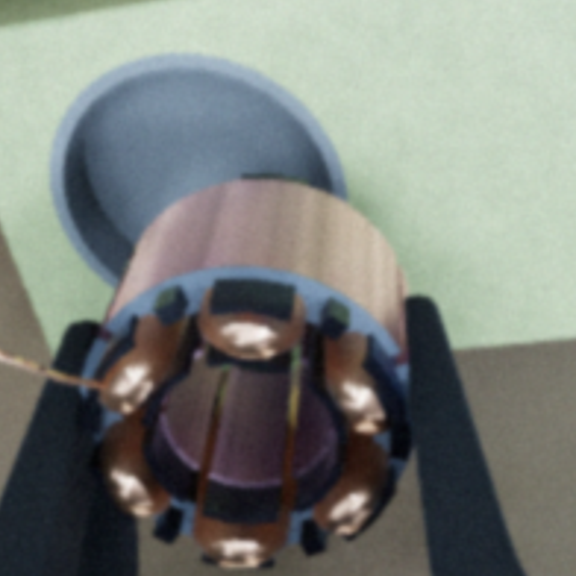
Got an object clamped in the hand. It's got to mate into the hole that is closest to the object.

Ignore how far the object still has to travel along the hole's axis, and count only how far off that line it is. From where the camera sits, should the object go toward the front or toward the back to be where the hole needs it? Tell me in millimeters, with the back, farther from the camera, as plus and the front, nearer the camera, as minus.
-1.3 mm

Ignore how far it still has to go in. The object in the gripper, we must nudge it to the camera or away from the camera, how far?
To the camera, 1.3 mm.

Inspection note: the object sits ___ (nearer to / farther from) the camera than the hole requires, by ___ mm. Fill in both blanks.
Farther from, 1.3 mm

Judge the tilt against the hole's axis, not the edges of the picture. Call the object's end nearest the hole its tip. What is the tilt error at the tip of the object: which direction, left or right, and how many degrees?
Left, 3.0°

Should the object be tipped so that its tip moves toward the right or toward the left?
Its tip should move toward the right.

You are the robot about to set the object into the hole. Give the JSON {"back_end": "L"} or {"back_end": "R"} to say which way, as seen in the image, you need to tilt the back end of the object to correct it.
{"back_end": "L"}

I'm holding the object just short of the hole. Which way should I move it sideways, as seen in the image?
Left.

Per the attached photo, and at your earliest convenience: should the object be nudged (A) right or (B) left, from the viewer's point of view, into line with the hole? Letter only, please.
B

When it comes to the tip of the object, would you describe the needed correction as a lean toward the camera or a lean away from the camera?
Toward
